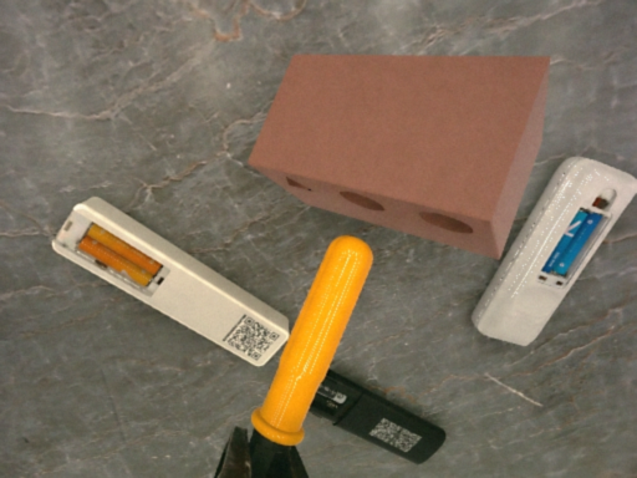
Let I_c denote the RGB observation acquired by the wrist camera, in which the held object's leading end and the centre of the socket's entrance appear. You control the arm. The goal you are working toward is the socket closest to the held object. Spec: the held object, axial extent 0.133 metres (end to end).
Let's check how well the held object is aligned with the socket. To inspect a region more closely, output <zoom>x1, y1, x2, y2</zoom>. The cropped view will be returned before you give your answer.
<zoom>160, 130, 460, 430</zoom>
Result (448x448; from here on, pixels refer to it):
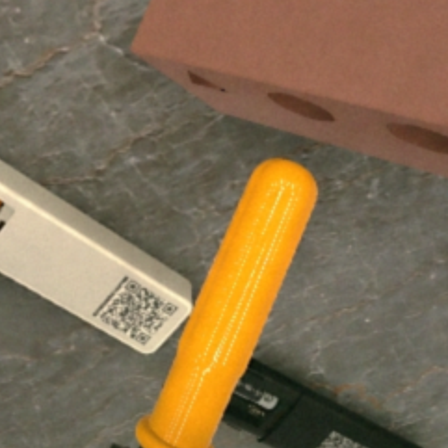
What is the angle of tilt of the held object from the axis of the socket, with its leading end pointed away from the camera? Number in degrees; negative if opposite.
1
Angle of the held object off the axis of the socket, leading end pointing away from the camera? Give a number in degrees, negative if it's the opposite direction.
1
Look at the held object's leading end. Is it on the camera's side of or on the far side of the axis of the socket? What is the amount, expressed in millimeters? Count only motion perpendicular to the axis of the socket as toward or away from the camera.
camera's side, 2.2 mm
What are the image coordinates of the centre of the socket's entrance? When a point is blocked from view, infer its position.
(300, 107)
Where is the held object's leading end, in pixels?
(294, 163)
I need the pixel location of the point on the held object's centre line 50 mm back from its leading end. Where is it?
(211, 355)
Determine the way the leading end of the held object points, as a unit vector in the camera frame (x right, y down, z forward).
[0.40, -0.91, 0.10]
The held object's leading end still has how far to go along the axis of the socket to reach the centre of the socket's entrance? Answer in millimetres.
14.0 mm
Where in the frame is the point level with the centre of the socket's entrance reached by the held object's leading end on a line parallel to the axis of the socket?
(314, 110)
